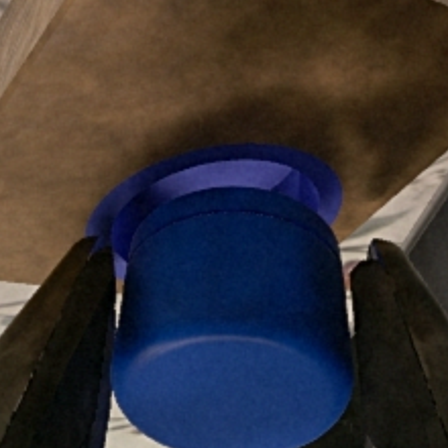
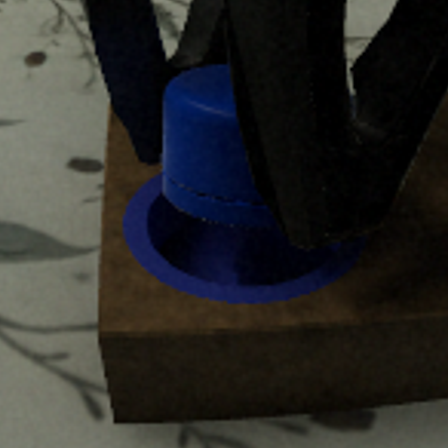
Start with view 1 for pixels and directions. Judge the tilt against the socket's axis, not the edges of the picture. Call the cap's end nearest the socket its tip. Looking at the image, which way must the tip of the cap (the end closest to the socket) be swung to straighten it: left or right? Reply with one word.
left
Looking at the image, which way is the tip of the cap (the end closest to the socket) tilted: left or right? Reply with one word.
right
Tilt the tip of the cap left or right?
Left
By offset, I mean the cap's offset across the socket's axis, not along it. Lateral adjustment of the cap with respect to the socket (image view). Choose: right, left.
Left
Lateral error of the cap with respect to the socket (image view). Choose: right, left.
Right
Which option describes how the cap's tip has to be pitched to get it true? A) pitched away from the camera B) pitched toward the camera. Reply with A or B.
B
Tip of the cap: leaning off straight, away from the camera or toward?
Away
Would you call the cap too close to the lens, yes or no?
Yes
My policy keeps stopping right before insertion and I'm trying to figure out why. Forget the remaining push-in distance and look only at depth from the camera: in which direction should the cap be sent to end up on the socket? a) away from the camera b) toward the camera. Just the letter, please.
a
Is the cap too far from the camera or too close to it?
Too close to the camera, by 1.5 mm.
